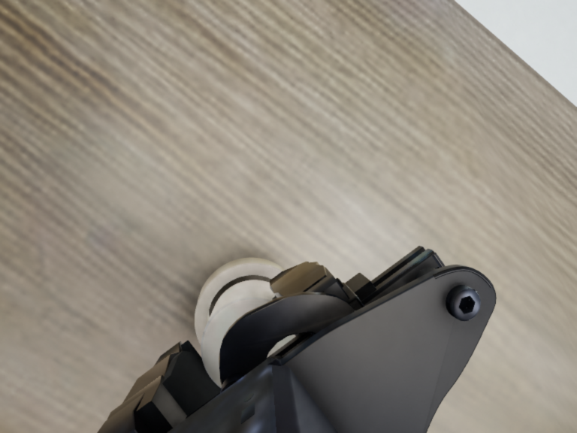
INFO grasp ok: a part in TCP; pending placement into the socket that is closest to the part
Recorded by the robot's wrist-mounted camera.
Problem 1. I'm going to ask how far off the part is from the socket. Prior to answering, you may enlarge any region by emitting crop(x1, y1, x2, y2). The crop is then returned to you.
crop(140, 170, 350, 380)
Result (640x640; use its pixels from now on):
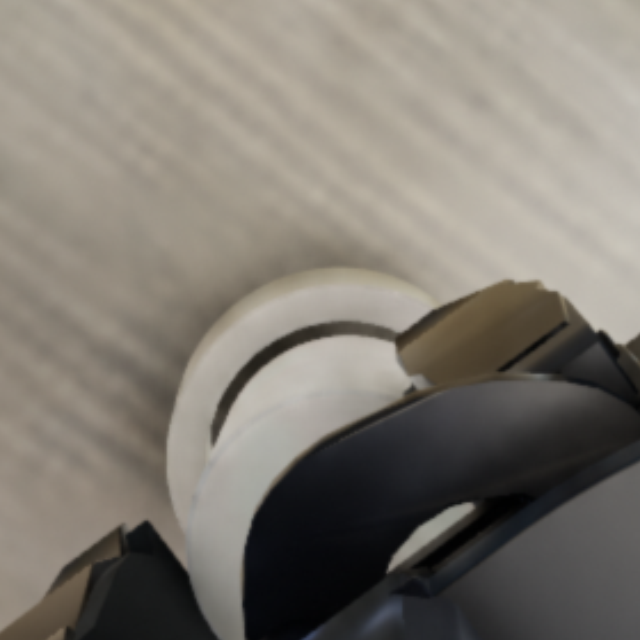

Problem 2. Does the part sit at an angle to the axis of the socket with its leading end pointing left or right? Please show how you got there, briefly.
Leading end at (348,464)
10 mm back along its center line: (346,488)
If it were straight, that would be at (354,489)
The difference has a component of 7.4 px left
At about 9.56 px/mm, that's 7.4 / 9.56 = 0.8 mm
Its rear end leans asin(0.8 / 10) = 5° that way, so its leading end points right
Answer: Right

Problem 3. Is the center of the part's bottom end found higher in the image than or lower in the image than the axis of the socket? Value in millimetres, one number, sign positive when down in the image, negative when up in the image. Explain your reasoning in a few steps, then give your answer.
Leading end at (348,464), socket at (343,457)
Gap along the axis ≈ 10.2 mm
Pushed straight in, it lands at (343,442)
Its miss has a component of 14.6 px up in the image
Scale that way ≈ 8.43 px/mm
Offset = 14.6 / 8.43 = 1.7 mm
Answer: -1.7

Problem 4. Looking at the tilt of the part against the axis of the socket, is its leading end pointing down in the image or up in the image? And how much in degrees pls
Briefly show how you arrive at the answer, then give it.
Leading end at (348,464)
10 mm back along its center line: (346,488)
If it were straight, that would be at (354,489)
The difference has a component of 1.2 px up in the image
At about 9.46 px/mm, that's 1.2 / 9.46 = 0.1 mm
Its rear end leans asin(0.1 / 10) = 1° that way, so its leading end points down in the image
Answer: 1° down
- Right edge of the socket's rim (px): (478,452)
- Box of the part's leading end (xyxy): [217, 335, 478, 593]
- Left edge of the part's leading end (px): (217,466)
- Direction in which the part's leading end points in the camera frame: [-0.05, -0.04, 1.00]
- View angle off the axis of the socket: 15°
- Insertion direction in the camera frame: [-0.13, -0.05, 0.99]
